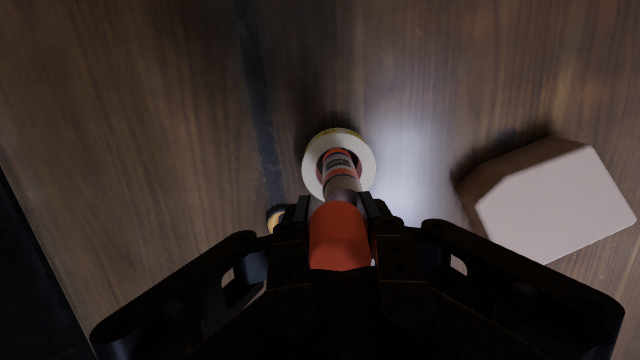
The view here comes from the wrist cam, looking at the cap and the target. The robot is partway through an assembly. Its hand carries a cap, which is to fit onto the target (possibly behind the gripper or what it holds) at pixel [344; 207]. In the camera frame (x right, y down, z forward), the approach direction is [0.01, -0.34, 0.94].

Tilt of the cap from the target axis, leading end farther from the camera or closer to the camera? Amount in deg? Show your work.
If it were straight, the cap would be seen about 29° from end-on
It's seen about 35° from end-on
Its rear end leans 35 - 29 = 6° farther from the camera, so its leading end points closer to the camera
=> 6° closer
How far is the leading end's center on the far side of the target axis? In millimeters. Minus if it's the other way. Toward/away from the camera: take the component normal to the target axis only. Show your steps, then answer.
Leading end at x=336, y=222, target at x=344, y=207
Gap along the axis ≈ 24.6 mm
Pushed straight on, it lands at x=334, y=203
Its miss has a component of 5.3 px closer to the camera
Scale that way ≈ 1.51 px/mm
Offset = 5.3 / 1.51 = 3.5 mm
=> -3.5
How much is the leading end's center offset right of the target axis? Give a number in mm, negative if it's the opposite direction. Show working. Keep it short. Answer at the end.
Leading end at x=336, y=222, target at x=344, y=207
Gap along the axis ≈ 24.6 mm
Pushed straight on, it lands at x=334, y=203
Its miss has a component of 9.6 px left
Scale that way ≈ 1.67 px/mm
Offset = 9.6 / 1.67 = 5.7 mm
=> -5.7
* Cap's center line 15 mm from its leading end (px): x=338, y=241
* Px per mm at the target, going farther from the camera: 1.5
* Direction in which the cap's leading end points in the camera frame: [0.00, -0.44, 0.90]
